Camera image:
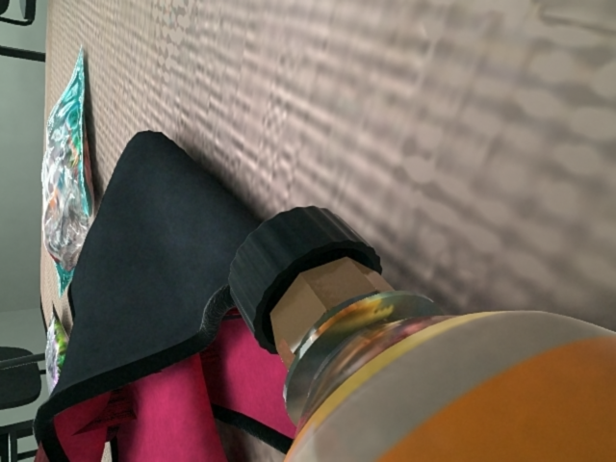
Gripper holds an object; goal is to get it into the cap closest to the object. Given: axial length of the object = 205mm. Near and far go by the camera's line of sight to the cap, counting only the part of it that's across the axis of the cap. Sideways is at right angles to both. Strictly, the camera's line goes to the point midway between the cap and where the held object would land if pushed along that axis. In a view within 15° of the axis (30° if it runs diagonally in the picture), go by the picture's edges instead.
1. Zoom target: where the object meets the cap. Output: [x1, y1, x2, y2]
[220, 162, 520, 462]
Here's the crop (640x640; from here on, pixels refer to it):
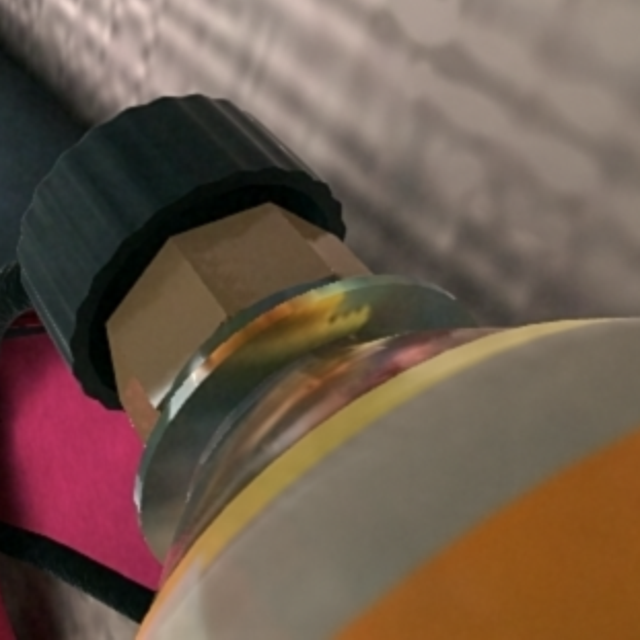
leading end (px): (229, 317)
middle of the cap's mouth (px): (216, 297)
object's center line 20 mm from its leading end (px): (337, 466)
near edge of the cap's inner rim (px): (160, 226)
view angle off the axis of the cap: 54.7°
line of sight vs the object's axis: 48.1°
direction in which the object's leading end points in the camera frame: [-0.41, -0.48, 0.78]
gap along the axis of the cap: 2.7 mm
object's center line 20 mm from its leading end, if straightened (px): (353, 475)
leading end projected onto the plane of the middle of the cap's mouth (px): (215, 300)

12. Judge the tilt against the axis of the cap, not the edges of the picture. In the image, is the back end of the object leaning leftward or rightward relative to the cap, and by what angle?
Leftward, 1.6°

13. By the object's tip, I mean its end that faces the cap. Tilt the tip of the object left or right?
Left

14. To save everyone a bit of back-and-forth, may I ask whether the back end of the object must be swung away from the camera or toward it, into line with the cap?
Away

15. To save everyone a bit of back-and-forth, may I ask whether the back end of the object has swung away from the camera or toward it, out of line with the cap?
Toward

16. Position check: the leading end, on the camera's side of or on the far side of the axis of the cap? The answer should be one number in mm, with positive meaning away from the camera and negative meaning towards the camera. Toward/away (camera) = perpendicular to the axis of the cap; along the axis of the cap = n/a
0.2
